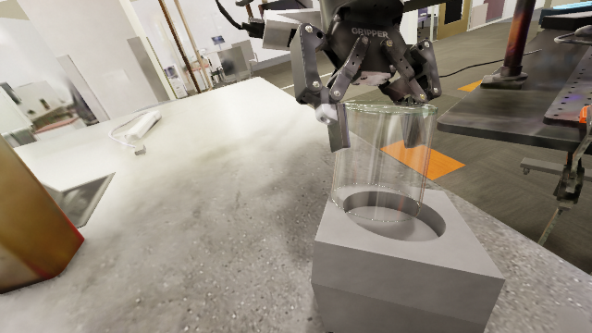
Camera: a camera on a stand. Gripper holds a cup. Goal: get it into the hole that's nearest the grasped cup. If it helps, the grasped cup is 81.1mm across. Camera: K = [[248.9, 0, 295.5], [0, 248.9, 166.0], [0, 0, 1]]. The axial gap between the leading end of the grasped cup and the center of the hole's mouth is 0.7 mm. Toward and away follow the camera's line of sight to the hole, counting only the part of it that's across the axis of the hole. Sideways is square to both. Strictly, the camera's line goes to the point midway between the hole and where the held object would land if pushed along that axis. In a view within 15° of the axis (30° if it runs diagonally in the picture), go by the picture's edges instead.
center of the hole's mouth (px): [391, 211]
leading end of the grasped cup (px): [373, 200]
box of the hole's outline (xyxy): [342, 191, 446, 241]
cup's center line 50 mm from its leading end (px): [381, 149]
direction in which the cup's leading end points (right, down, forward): [-0.03, 0.95, 0.32]
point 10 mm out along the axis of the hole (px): [393, 201]
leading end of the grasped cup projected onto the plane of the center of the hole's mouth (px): [373, 201]
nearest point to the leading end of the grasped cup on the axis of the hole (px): [391, 211]
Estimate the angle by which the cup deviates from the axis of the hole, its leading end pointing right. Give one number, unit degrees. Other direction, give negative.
1
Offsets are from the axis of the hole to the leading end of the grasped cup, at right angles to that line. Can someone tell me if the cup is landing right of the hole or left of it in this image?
It's landing left of it.
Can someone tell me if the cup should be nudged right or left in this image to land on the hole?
It should be nudged right.
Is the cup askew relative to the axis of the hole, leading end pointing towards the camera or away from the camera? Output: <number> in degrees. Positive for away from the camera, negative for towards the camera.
0
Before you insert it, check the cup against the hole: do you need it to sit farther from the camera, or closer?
Closer
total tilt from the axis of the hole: 1°
